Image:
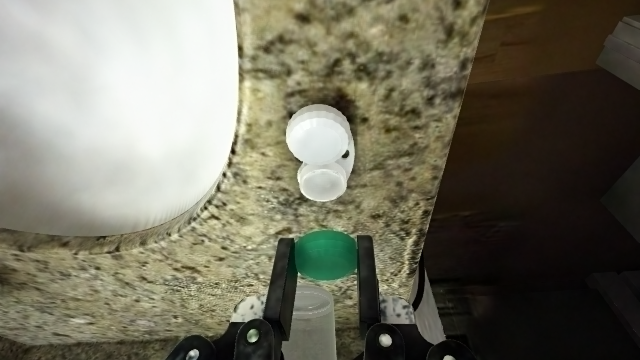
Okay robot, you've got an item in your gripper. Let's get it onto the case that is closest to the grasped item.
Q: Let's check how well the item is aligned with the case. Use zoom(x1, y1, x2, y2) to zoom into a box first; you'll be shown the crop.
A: zoom(240, 120, 410, 290)
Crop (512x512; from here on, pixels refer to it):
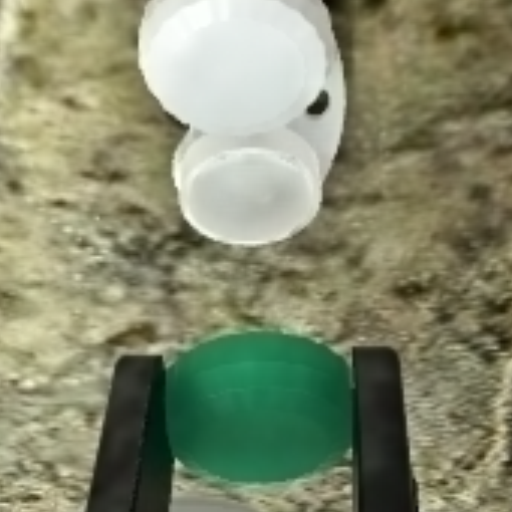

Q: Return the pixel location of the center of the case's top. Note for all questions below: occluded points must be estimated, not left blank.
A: [250, 200]

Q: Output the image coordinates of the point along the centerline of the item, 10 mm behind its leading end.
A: [260, 446]

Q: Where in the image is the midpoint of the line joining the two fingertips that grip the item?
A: [259, 385]

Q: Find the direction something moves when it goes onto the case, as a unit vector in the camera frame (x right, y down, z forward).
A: [-0.02, -0.72, 0.70]

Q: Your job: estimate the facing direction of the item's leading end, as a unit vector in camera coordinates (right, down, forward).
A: [-0.01, -0.68, 0.74]

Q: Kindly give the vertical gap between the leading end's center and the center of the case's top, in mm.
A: 38

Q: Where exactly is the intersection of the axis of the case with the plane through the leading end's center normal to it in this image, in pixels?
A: [257, 375]

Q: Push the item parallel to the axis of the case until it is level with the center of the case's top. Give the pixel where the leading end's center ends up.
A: [251, 216]

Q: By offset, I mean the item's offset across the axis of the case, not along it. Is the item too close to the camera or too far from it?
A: Too far

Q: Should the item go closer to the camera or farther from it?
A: Closer

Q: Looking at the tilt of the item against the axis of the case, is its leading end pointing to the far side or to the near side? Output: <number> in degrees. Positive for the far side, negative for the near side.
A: +3

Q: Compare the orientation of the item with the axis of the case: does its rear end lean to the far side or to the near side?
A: near side

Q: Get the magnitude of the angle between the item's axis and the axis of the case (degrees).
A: 3
